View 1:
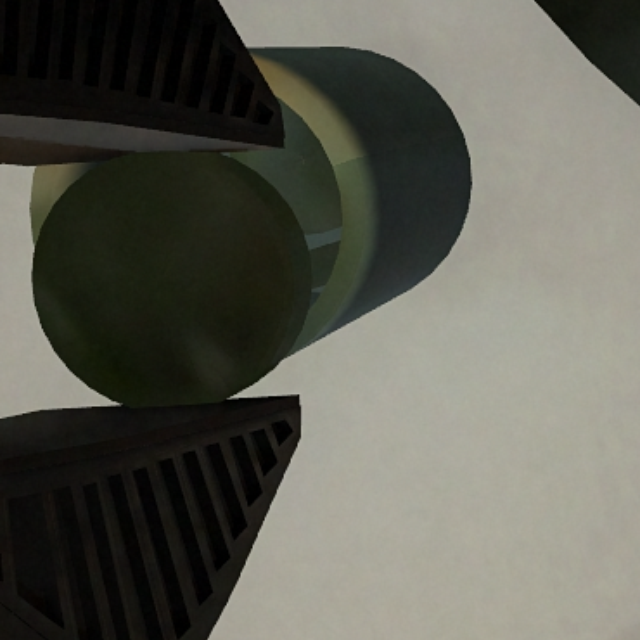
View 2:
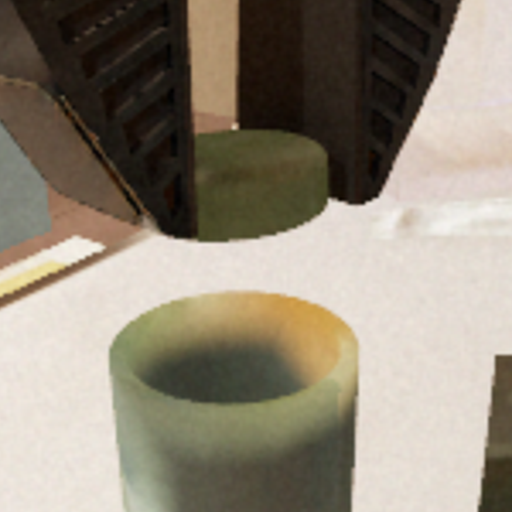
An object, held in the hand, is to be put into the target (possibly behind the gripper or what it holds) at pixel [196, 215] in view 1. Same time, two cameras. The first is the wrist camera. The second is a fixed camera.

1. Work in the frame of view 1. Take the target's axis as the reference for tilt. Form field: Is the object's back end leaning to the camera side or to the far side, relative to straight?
The back end leans 2° to the far side.
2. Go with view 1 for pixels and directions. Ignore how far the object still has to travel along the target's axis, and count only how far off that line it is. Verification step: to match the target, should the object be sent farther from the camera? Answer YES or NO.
YES
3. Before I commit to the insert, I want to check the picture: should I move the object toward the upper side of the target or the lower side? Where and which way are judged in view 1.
Move it toward the upper side in the picture.
